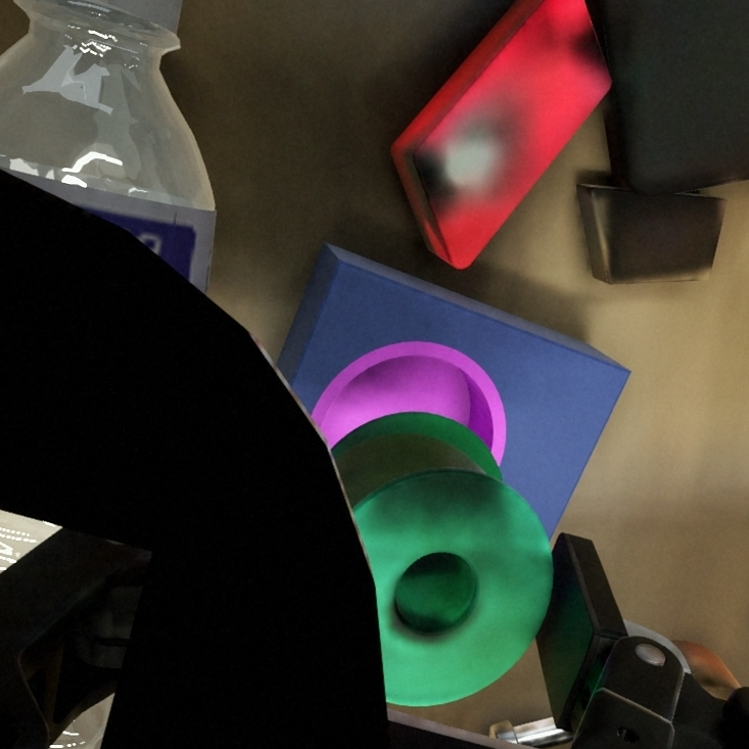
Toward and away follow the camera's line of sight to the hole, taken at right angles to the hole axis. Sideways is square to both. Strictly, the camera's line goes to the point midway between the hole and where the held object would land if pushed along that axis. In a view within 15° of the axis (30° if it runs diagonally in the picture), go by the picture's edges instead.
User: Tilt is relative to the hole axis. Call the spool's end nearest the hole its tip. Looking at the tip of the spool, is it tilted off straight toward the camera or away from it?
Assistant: Away

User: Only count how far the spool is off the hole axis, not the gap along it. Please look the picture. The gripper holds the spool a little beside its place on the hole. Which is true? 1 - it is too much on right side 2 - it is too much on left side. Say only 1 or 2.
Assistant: 2

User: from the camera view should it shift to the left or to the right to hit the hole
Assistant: to the right
